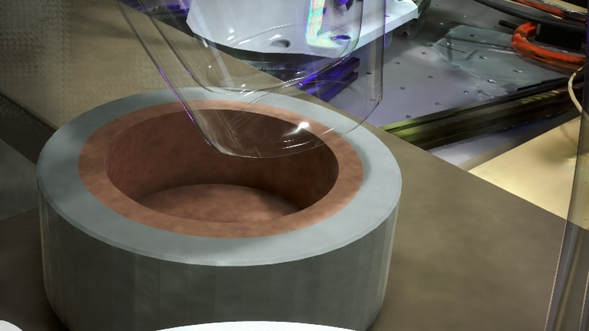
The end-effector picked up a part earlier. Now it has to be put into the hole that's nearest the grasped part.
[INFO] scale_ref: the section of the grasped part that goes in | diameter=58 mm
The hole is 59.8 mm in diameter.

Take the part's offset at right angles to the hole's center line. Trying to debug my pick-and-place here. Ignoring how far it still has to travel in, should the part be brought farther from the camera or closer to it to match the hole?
Closer
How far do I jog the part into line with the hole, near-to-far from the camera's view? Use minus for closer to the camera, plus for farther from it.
-5.1 mm
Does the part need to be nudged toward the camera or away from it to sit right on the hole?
Toward it
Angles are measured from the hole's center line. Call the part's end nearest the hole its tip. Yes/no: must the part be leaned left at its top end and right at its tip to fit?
no
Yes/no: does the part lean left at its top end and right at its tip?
yes
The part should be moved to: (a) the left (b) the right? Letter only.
a
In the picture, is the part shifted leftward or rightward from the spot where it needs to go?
It's shifted rightward.
